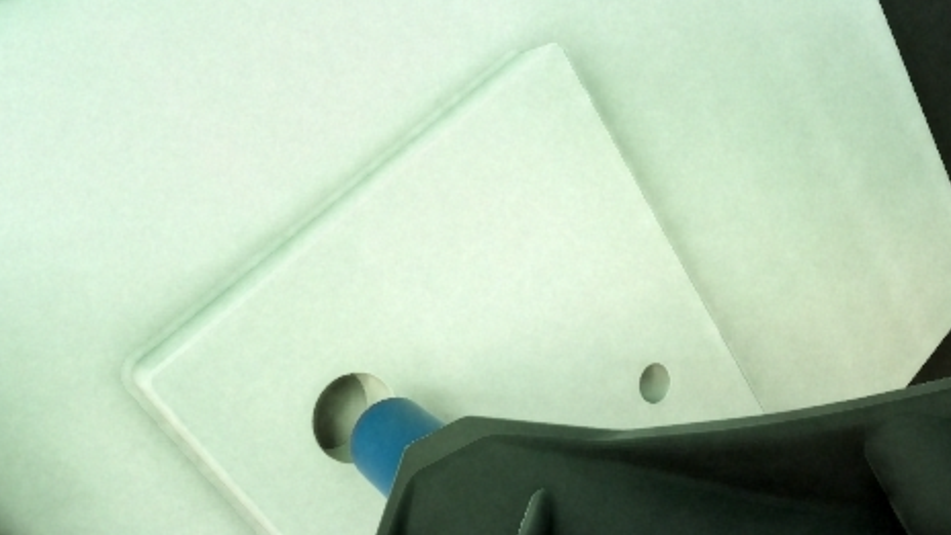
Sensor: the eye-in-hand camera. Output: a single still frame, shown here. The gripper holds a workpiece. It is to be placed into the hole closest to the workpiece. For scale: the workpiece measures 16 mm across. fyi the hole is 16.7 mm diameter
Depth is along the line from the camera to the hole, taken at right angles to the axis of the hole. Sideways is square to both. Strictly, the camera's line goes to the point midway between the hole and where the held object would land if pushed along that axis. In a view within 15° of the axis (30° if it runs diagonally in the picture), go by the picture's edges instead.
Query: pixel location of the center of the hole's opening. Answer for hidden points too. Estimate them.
(356, 418)
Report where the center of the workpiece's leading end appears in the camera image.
(391, 440)
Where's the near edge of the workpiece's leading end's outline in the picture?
(353, 425)
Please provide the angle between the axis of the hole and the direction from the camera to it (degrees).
25.6
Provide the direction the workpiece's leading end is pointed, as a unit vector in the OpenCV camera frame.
[-0.45, -0.19, 0.87]
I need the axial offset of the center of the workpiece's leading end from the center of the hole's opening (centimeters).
0.9
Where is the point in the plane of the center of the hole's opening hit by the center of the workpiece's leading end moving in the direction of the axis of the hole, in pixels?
(370, 431)
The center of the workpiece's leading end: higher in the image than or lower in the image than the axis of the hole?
lower
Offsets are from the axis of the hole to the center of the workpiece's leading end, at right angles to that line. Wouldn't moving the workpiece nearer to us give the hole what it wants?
Yes
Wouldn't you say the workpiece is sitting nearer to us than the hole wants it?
No
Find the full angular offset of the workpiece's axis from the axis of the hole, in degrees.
8.2
